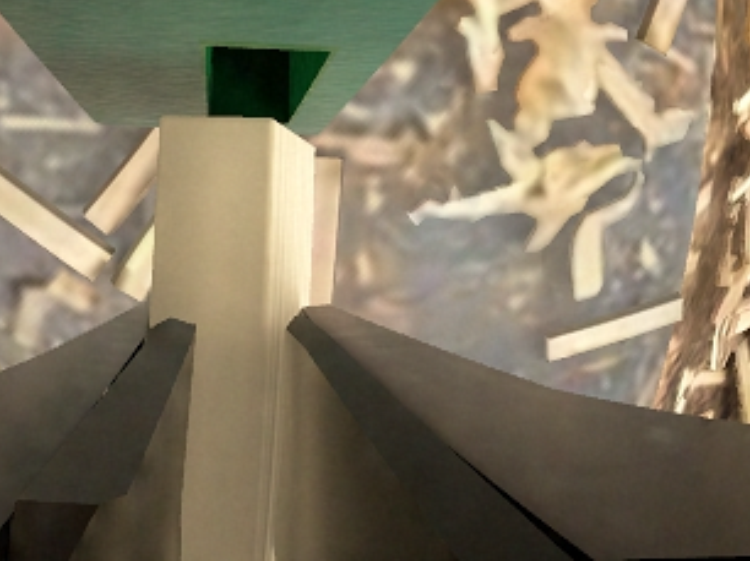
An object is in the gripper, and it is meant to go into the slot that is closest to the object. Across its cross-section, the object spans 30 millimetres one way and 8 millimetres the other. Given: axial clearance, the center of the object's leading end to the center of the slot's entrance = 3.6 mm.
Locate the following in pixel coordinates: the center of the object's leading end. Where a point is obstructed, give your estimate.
[253, 134]

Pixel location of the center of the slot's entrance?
[255, 93]

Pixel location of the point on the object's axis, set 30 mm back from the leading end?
[237, 465]

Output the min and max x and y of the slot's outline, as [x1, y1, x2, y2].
[205, 45, 331, 124]

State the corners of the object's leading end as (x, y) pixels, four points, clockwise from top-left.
[158, 114], [274, 117], [315, 145], [240, 144]

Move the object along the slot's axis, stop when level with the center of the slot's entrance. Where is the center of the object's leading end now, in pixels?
[255, 93]

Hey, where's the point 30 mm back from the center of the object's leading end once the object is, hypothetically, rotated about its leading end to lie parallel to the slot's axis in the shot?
[233, 473]

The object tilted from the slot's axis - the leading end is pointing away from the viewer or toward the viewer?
Toward

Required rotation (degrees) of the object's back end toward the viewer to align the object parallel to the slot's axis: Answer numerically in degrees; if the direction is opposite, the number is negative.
4.3

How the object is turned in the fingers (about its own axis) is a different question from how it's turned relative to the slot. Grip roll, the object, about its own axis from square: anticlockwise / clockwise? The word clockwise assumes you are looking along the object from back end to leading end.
Anticlockwise

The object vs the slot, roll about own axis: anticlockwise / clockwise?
Anticlockwise
